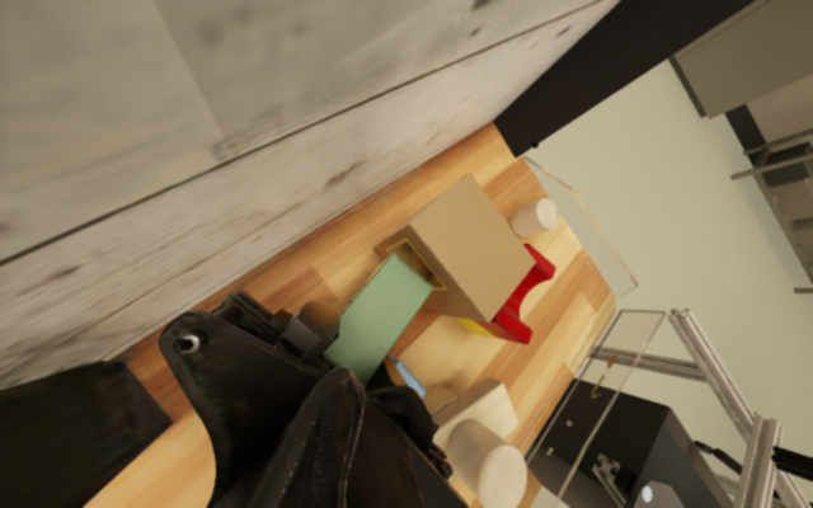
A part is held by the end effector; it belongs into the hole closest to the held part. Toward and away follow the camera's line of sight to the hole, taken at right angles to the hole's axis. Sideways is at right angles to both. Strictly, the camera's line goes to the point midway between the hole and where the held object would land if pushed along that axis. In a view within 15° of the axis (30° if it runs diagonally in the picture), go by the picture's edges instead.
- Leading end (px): [407, 273]
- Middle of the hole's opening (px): [414, 267]
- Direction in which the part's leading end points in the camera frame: [0.59, -0.71, 0.38]
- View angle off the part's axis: 71 degrees
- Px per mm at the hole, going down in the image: 1.7
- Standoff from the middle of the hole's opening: 0.0068 m
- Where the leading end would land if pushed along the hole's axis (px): [414, 265]

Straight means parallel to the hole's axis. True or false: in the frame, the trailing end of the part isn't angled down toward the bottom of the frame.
False

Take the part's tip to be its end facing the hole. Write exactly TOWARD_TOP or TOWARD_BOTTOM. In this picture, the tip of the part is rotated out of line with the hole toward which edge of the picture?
TOWARD_TOP

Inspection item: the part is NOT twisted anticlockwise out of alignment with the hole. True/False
False

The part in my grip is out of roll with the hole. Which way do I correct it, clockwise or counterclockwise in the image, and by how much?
Clockwise, by 6°.

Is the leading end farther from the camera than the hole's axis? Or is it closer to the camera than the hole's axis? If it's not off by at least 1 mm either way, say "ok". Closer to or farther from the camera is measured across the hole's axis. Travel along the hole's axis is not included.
Closer

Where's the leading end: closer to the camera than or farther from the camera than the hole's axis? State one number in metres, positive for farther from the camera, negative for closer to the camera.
-0.0027
